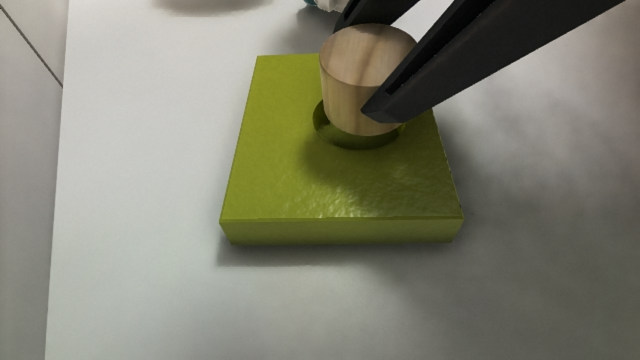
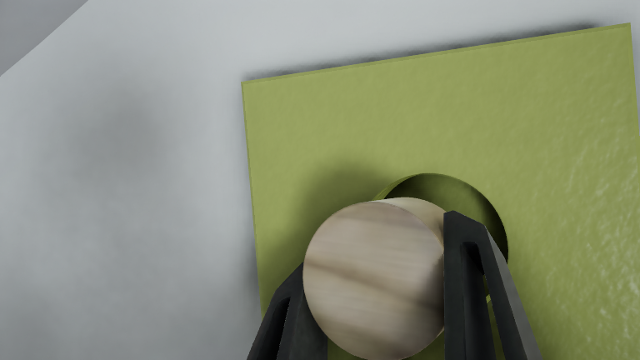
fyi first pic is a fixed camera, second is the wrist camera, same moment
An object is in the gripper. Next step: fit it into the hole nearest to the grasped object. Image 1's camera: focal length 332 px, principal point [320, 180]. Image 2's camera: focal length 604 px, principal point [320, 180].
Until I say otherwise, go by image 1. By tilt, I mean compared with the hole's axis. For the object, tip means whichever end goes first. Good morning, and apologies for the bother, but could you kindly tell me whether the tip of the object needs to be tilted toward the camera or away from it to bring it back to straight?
Toward
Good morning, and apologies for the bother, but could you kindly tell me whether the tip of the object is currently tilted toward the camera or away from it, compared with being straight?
Away
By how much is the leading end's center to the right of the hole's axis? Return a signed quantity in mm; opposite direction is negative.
+2.8
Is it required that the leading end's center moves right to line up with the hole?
No
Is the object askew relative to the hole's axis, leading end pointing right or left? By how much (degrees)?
Right, 1°
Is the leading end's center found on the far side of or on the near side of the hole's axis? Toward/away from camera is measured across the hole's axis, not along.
Near side
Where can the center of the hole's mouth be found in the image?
[358, 116]
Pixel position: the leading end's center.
[366, 103]
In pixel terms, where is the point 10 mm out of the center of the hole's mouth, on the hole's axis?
[359, 95]
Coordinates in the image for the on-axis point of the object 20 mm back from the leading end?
[368, 56]
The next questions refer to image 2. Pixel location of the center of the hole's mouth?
[429, 248]
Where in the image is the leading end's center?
[406, 265]
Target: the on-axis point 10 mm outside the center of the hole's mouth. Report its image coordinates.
[420, 255]
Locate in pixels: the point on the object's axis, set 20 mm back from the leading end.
[375, 280]
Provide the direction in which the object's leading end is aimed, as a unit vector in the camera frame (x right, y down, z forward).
[0.43, -0.02, 0.90]
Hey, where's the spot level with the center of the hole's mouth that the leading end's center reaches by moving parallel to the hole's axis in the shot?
[415, 259]
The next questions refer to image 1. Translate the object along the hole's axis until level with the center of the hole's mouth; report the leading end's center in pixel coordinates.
[365, 122]
